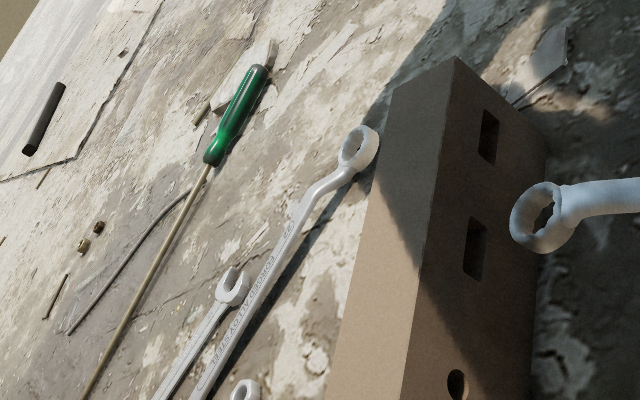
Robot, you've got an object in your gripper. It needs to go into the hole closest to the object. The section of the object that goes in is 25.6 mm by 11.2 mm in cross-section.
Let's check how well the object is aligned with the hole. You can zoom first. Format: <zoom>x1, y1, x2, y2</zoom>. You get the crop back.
<zoom>400, 130, 640, 370</zoom>
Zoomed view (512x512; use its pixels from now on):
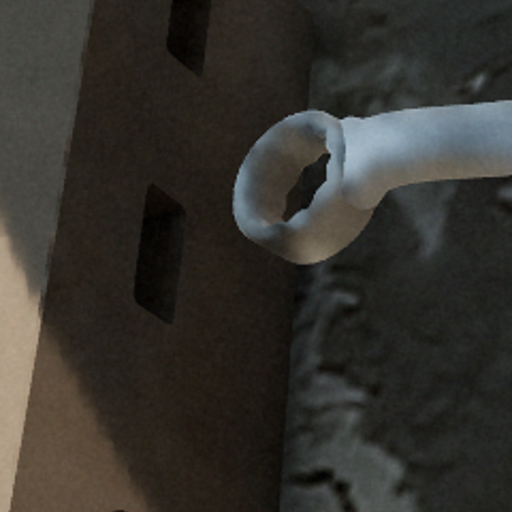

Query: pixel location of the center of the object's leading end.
[250, 212]

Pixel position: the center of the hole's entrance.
[160, 252]

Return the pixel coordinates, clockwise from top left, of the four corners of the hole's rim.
[148, 180], [187, 209], [173, 327], [132, 299]

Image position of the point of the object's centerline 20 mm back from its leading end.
[339, 172]

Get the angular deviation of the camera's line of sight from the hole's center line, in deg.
54

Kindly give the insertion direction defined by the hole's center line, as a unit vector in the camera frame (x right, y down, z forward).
[-0.64, 0.28, 0.72]

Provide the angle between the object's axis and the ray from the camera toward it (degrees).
55

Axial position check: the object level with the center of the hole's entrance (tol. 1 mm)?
no

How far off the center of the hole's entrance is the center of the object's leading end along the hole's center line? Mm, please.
20.9 mm

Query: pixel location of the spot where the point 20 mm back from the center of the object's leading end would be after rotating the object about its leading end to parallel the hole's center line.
[347, 183]

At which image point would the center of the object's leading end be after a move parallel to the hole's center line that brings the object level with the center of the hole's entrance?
[159, 240]

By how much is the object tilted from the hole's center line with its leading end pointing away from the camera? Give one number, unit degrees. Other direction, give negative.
3

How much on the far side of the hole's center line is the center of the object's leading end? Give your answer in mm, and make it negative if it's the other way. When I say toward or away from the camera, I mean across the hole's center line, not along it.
0.9

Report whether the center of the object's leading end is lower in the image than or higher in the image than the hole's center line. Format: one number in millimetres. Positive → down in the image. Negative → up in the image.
-2.4

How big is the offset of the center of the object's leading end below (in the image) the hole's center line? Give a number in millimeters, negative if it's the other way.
-2.4

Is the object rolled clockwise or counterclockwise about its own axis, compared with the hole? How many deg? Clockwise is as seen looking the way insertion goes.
2 degrees counterclockwise

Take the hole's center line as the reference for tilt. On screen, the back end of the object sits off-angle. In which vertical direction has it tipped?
Up

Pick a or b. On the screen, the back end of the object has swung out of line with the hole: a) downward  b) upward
b
